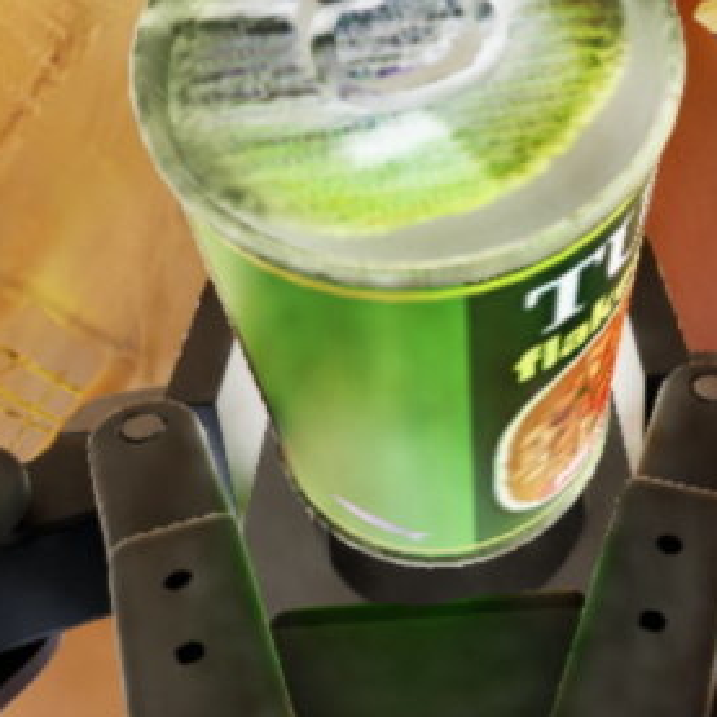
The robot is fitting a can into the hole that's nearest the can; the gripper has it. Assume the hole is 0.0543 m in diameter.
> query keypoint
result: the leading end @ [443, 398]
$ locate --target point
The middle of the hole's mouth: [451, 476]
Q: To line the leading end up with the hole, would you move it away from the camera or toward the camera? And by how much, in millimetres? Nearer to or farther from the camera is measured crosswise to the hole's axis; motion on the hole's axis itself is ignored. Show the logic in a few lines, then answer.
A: Leading end at [443, 398], hole at [451, 476]
Gap along the axis ≈ 43.7 mm
Pushed straight in, it lands at [455, 489]
Its miss has a component of 13.5 px toward the camera
Scale that way ≈ 5.05 px/mm
Offset = 13.5 / 5.05 = 2.7 mm
Final answer: Away, 2.7 mm
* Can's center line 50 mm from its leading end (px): [429, 236]
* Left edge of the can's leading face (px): [273, 424]
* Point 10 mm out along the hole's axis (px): [449, 458]
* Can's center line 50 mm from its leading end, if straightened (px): [421, 236]
